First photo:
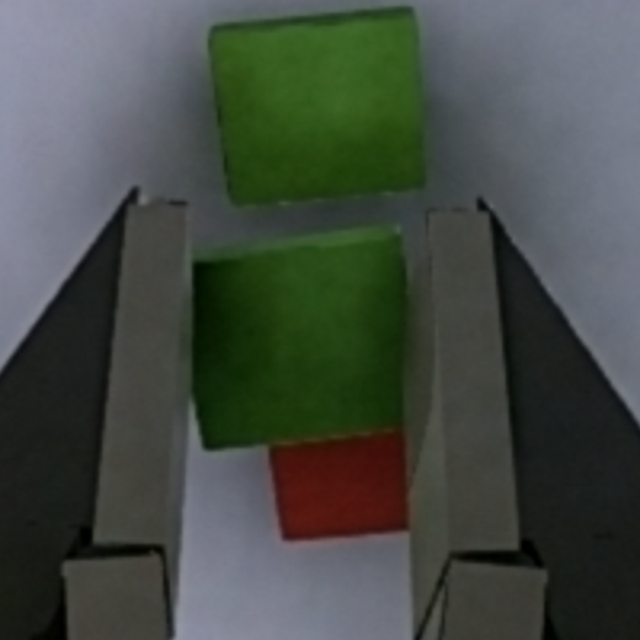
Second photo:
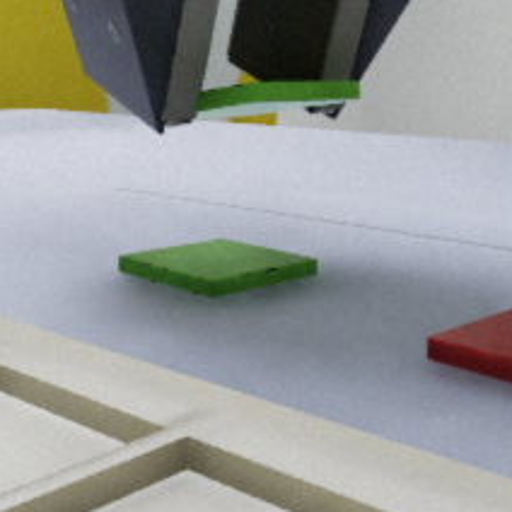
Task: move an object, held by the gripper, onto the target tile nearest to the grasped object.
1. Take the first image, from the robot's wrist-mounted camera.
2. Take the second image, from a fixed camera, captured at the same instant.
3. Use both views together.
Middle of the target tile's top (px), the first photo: [320, 116]
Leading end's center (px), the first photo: [298, 336]
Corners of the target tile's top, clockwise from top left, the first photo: [205, 34], [418, 12], [428, 191], [229, 210]
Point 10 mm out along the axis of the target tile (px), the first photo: [324, 158]
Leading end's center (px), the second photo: [250, 110]
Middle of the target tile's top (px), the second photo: [217, 257]
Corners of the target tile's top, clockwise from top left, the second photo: [115, 255], [222, 237], [321, 258], [211, 281]
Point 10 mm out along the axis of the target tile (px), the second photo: [217, 201]
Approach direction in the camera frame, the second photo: [0.00, 1.00, 0.10]
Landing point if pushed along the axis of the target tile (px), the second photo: [249, 273]
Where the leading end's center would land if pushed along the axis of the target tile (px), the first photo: [293, 205]

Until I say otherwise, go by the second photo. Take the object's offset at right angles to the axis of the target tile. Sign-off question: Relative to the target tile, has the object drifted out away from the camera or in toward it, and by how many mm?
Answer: In toward the camera, 12.7 mm

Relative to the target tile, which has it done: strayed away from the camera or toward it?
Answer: toward

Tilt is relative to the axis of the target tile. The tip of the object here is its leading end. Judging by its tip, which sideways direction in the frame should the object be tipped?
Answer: Left

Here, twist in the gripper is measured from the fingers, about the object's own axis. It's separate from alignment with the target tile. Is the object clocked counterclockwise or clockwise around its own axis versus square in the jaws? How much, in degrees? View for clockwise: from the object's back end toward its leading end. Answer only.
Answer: Counterclockwise, 9.7°

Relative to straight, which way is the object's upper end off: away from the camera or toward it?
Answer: Its upper end is off away from the camera.

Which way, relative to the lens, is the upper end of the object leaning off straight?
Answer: Away from the lens

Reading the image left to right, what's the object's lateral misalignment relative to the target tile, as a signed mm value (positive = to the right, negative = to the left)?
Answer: +5.6 mm

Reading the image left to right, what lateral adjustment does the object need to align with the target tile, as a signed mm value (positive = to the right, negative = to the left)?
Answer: -5.6 mm

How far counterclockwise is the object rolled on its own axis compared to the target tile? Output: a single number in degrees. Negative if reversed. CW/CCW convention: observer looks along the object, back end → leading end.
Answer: 2.6

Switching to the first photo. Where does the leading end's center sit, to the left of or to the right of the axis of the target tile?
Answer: Left

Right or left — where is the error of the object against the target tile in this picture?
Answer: Left
